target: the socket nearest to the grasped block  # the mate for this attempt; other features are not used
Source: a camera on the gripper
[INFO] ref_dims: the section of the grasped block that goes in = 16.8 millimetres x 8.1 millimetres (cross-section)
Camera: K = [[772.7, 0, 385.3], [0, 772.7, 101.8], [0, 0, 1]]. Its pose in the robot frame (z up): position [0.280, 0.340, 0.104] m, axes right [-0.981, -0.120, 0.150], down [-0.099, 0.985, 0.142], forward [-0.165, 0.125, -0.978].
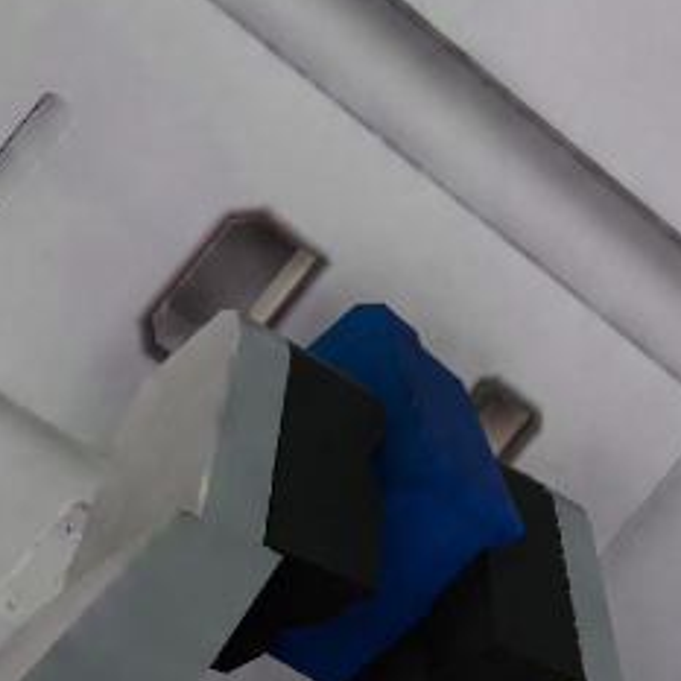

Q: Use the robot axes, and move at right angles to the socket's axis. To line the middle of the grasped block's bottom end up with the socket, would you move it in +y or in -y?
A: -y
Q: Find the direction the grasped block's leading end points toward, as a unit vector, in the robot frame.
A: [0.06, -0.19, -0.98]
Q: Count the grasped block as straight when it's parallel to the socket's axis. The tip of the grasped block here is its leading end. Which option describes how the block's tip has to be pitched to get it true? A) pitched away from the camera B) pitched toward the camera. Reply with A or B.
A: A
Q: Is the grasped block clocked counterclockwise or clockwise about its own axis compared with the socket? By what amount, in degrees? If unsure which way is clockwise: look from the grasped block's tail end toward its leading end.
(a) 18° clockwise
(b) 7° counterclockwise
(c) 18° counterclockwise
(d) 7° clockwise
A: d
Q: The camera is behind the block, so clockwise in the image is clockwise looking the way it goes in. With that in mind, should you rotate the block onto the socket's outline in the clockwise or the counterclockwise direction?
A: Rotate it in the counterclockwise direction.
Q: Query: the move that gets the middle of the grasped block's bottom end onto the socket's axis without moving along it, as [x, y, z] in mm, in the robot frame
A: [12.3, -2.2, 0.0]
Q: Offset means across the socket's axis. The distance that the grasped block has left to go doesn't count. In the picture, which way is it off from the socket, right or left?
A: right
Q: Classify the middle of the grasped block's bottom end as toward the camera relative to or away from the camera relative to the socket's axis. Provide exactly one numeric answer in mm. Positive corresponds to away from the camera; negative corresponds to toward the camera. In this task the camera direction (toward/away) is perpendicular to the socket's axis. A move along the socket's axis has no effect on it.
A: +3.9
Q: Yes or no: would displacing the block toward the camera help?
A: Yes
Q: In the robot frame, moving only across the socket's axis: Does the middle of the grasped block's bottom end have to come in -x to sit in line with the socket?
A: No
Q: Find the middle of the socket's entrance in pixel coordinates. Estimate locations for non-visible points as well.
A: (228, 297)
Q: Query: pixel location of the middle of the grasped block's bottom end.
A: (337, 362)
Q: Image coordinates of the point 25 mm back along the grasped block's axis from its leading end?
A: (378, 567)
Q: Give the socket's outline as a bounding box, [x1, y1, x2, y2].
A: [150, 217, 314, 385]
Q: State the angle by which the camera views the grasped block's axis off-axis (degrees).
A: 38°
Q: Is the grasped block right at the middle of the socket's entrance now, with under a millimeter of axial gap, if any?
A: No
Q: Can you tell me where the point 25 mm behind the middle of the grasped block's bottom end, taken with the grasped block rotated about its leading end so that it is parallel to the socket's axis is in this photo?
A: (366, 516)
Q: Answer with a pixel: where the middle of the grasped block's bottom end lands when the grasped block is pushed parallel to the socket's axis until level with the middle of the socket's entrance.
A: (329, 321)
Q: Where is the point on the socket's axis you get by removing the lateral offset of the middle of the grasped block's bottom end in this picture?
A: (223, 336)
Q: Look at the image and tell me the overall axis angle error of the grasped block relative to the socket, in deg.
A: 11°
